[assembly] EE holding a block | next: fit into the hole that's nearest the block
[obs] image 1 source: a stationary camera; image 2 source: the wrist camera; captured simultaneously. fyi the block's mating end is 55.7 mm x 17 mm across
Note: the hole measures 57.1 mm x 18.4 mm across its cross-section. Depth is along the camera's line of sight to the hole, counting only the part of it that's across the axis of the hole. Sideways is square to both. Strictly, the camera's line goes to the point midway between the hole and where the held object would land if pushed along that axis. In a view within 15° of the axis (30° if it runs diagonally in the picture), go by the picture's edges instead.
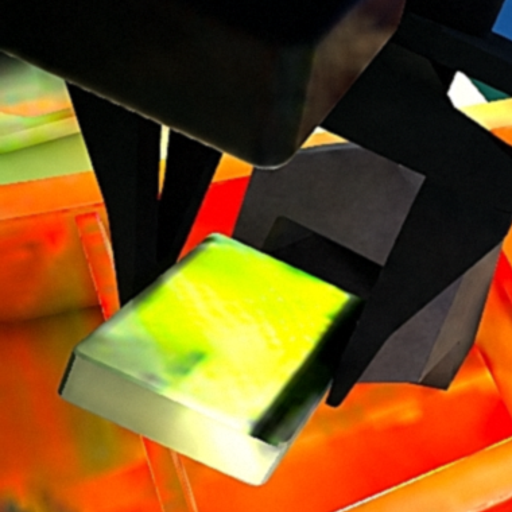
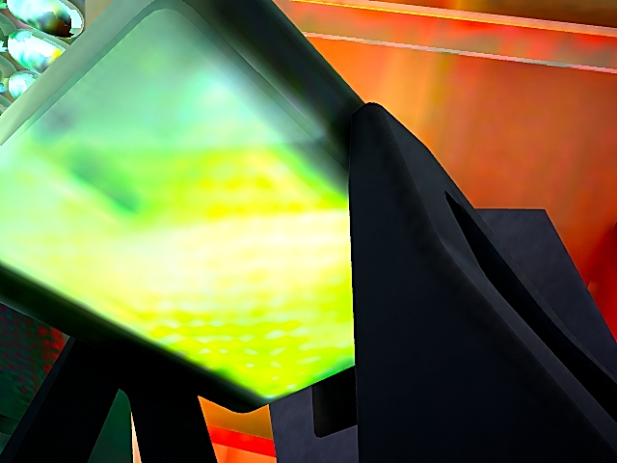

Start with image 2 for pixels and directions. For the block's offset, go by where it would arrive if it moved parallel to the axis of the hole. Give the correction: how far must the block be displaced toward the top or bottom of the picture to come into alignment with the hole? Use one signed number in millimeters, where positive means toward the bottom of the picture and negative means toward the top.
-3.7 mm
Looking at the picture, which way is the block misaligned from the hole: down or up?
Down
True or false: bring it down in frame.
False
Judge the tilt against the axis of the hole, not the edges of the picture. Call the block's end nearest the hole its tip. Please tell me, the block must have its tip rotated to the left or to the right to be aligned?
To the left.
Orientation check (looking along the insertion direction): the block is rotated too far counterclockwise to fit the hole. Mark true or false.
False
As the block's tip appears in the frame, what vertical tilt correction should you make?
Tip tilted up
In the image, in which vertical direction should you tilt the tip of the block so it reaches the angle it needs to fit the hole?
Up
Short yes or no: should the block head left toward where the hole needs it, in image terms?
Yes
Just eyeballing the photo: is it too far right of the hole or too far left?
It's too far right.
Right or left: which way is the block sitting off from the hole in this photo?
right
